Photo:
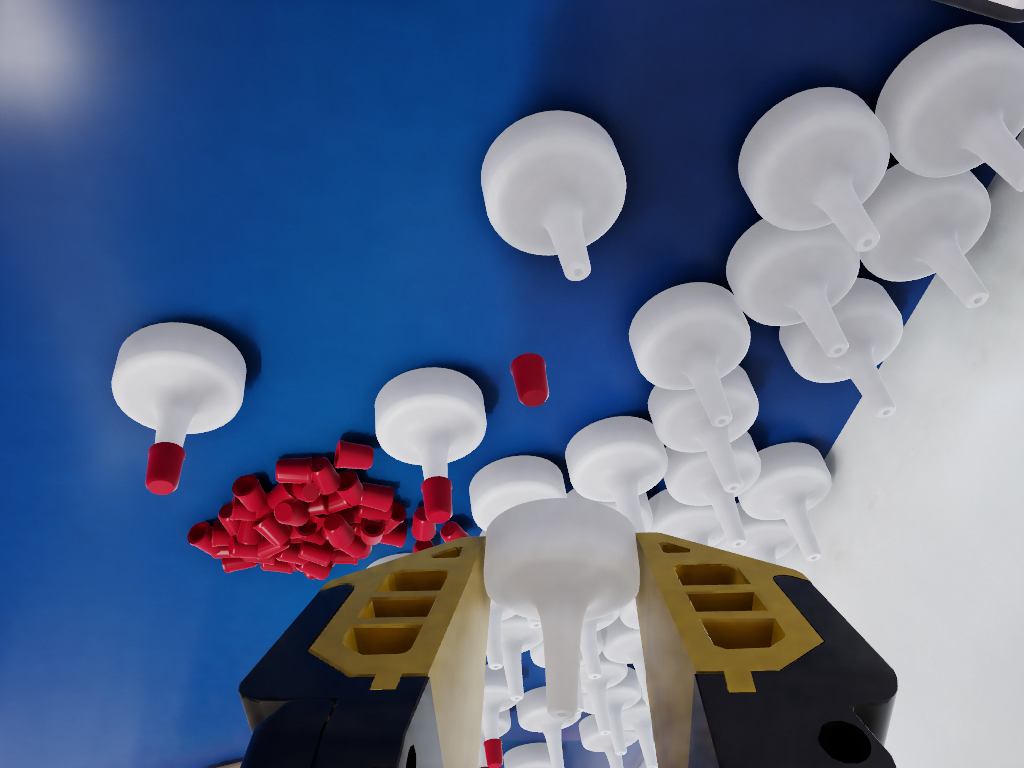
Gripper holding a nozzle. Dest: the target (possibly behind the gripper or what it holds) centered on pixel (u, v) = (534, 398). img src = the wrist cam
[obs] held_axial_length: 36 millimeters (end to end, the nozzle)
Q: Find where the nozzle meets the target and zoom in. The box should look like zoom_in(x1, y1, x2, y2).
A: zoom_in(390, 370, 760, 740)
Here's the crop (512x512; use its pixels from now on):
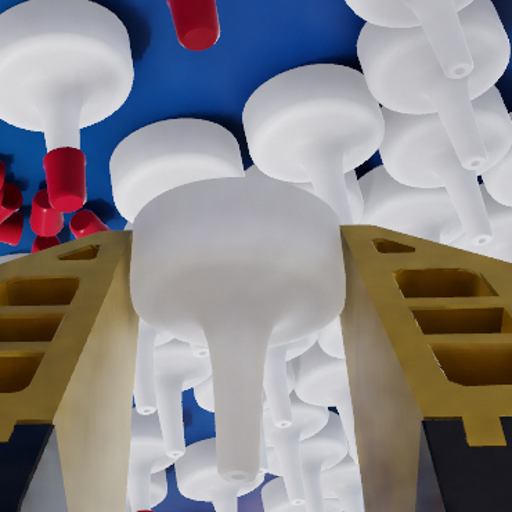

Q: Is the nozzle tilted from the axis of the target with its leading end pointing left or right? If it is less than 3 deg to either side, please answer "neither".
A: right

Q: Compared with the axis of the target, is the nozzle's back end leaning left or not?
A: yes

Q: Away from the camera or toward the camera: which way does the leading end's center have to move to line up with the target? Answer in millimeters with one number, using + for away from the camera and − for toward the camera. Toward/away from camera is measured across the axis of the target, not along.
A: -8.1

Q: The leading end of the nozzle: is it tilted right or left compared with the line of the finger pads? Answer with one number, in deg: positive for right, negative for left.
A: 1.1

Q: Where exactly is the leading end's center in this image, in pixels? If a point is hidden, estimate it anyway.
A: (237, 235)

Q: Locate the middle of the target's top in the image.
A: (199, 39)

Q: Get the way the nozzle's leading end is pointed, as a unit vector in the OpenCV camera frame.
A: [0.03, -0.75, 0.66]

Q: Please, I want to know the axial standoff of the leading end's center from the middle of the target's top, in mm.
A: 32.9 mm

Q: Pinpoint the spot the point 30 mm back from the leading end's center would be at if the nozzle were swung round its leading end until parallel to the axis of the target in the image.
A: (275, 427)

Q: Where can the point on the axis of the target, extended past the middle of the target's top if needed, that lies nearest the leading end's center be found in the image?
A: (233, 206)

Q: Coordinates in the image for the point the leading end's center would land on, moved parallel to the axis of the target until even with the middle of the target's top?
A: (203, 70)
